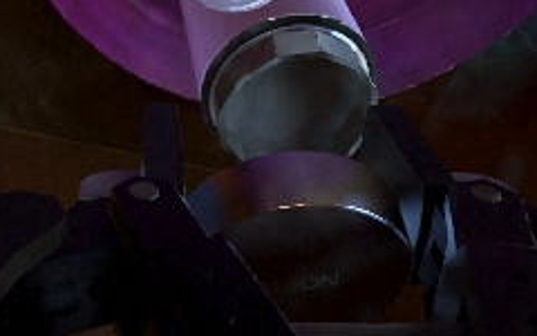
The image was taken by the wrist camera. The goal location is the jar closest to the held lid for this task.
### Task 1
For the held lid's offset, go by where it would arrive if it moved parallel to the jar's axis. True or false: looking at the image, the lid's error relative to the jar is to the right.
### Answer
False

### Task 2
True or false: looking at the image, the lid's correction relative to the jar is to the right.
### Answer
True

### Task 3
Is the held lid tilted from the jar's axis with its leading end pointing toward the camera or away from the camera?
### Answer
toward

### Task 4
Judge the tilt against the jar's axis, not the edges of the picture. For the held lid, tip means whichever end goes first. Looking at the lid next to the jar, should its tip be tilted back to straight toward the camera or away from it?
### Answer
Its tip should be tilted back away from the camera.

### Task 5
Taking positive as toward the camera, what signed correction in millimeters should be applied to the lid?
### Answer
-5.0 mm

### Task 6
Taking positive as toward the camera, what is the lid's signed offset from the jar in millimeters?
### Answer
+5.0 mm

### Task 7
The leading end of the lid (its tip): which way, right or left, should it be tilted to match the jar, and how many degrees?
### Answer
Left, 4°

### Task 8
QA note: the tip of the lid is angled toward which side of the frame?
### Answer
Right

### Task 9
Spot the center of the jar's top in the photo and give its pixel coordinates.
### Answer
[298, 119]

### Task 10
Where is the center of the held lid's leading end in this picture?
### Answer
[284, 229]

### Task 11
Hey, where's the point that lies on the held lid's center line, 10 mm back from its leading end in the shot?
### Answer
[291, 271]

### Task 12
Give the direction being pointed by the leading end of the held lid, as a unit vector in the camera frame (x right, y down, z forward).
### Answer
[-0.02, -0.71, 0.70]

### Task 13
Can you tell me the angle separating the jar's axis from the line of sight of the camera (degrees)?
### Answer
40

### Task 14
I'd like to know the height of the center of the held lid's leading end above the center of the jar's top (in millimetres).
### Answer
36.0

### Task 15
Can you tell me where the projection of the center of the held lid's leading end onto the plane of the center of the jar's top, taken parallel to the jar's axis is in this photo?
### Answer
[252, 116]
